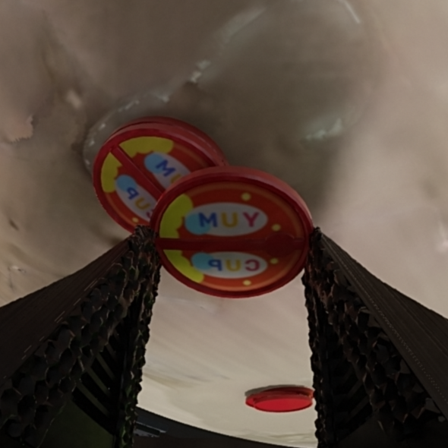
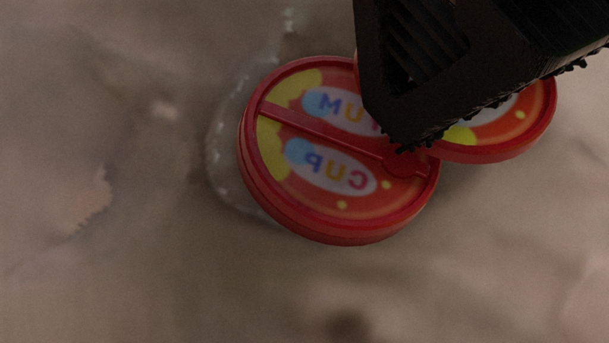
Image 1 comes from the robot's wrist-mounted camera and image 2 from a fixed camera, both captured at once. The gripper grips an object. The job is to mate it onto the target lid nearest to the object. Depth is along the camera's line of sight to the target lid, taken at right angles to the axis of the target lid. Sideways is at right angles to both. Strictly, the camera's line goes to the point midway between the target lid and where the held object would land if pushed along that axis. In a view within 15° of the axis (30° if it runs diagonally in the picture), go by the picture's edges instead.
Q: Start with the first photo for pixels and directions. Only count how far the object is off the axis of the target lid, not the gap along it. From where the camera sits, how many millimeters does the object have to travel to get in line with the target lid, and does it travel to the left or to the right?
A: 26.3 mm, to the left
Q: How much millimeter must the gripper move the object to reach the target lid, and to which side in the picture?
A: 26.3 mm to the left
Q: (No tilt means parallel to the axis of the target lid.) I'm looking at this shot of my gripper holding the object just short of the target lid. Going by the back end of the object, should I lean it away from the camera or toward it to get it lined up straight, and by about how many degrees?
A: Away from the camera, 5°
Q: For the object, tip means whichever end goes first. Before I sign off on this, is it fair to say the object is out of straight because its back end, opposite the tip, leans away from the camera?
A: No
